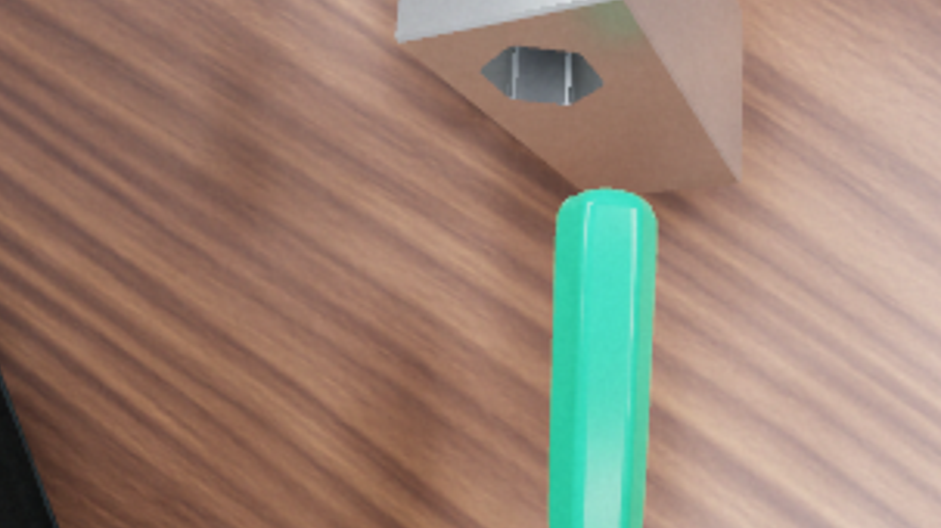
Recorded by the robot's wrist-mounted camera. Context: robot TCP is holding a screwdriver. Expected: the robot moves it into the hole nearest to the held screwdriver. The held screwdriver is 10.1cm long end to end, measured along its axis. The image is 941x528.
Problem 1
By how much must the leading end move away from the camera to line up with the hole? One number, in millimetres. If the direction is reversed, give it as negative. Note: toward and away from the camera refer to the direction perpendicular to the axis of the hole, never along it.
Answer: -1.8
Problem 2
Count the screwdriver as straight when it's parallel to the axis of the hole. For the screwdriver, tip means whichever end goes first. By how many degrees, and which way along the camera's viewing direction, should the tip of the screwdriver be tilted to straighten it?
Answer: 3° away from the camera
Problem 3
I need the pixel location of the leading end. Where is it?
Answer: (608, 194)
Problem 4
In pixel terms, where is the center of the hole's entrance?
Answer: (542, 77)
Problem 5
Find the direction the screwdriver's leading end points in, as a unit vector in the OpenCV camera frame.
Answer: [0.03, -0.99, 0.13]
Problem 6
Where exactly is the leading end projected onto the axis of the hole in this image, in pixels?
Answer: (536, 184)
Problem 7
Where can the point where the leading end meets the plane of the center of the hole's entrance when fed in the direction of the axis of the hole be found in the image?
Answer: (612, 90)
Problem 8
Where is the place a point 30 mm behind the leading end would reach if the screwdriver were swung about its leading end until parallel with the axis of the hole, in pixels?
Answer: (596, 456)
